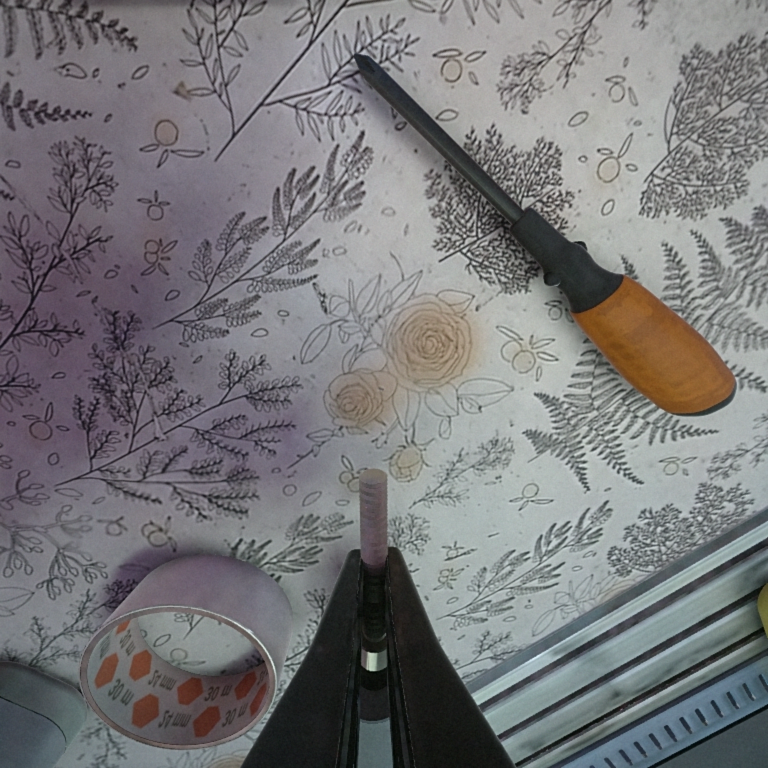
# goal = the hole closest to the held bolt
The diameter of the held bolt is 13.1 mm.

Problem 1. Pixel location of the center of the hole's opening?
(374, 661)
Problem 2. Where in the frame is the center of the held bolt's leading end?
(375, 647)
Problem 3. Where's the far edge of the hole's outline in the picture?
(373, 637)
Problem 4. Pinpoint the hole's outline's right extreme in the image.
(396, 659)
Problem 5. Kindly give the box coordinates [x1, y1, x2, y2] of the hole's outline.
[352, 637, 396, 690]
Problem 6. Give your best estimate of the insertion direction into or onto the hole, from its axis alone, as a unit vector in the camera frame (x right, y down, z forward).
[0.03, 0.98, 0.20]
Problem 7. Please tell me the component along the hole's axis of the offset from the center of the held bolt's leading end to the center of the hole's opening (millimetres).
14.5
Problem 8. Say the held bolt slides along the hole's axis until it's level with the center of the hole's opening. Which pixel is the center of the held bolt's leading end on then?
(376, 681)
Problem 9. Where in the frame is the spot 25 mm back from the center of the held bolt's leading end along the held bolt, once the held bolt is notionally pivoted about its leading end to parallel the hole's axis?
(372, 585)
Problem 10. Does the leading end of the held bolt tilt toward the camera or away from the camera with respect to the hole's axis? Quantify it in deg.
0.2 deg toward
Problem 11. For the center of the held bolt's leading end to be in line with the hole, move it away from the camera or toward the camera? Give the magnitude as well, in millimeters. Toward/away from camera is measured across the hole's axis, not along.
5.5 mm away
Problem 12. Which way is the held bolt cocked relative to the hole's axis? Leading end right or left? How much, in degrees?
1.5 deg left
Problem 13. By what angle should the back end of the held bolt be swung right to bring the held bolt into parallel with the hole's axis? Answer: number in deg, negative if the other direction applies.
-1.5
